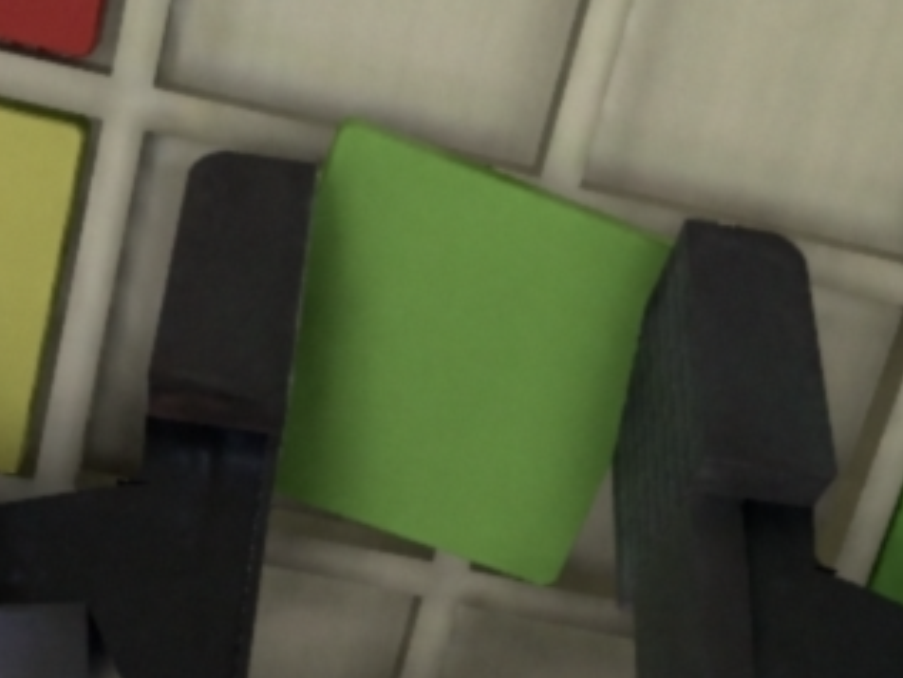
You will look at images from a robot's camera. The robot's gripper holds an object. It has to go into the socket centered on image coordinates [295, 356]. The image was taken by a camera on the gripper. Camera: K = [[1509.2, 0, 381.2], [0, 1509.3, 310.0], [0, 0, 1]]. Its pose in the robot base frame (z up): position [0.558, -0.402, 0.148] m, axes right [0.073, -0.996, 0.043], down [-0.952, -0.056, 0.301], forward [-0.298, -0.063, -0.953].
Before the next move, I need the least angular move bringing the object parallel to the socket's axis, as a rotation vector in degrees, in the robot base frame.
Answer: [1, -1, 0]
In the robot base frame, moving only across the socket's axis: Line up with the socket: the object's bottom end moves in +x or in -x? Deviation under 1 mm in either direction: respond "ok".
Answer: -x
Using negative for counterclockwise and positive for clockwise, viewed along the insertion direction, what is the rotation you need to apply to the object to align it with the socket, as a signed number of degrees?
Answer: -8°
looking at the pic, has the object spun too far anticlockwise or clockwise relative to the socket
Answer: clockwise
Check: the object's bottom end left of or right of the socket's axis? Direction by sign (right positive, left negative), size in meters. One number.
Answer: 0.011
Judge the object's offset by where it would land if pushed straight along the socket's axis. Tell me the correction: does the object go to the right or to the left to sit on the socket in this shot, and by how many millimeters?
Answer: To the left, 11 millimeters
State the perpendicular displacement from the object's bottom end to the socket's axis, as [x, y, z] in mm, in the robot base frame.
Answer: [-1.3, 10.6, 0.0]
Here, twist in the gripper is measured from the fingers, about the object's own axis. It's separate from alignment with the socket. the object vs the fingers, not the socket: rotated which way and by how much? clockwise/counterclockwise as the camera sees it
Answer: clockwise, 13°
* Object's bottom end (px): (449, 349)
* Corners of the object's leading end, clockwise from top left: (344, 110), (694, 247), (545, 566), (211, 449)
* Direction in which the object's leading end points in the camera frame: [-0.03, -0.29, 0.96]
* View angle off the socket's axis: 19°
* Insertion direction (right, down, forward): [-0.04, -0.30, 0.95]
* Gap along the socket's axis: 0.000 m
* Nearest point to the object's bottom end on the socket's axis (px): (295, 358)
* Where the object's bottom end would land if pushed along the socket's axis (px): (448, 347)
